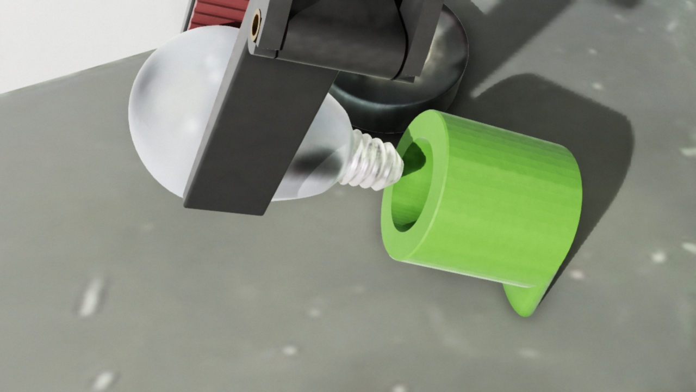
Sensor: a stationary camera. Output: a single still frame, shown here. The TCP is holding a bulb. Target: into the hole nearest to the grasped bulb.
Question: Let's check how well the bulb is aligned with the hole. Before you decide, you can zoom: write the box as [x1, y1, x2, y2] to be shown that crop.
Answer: [100, 0, 490, 390]
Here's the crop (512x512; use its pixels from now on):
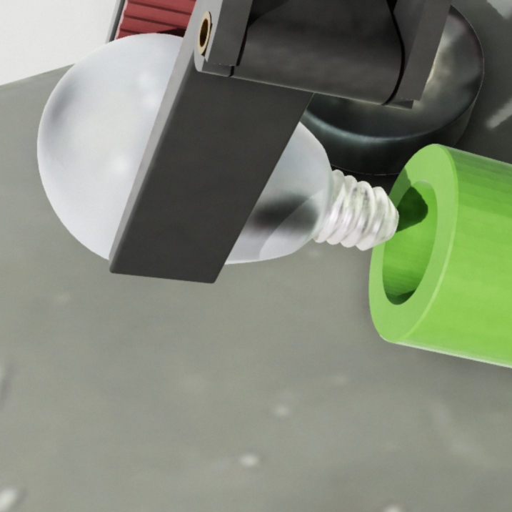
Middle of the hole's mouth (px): (408, 242)
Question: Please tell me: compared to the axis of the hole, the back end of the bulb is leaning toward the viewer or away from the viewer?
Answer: Toward
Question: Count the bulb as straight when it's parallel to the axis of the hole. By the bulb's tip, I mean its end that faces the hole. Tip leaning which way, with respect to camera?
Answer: Away from the camera.
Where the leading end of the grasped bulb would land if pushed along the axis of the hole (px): (407, 228)
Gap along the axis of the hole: 3 mm
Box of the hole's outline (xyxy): [382, 180, 437, 304]
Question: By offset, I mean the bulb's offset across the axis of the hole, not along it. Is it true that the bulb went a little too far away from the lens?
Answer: Yes
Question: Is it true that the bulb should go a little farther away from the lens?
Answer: No
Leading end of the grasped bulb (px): (394, 225)
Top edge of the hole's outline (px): (424, 178)
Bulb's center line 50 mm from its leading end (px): (204, 167)
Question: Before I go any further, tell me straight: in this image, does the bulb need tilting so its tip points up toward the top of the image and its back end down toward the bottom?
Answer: Yes
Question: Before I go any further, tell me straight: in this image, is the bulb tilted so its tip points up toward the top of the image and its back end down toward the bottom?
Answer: No
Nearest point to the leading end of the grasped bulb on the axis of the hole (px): (396, 239)
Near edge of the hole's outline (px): (433, 248)
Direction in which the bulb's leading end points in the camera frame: [0.90, 0.26, 0.34]
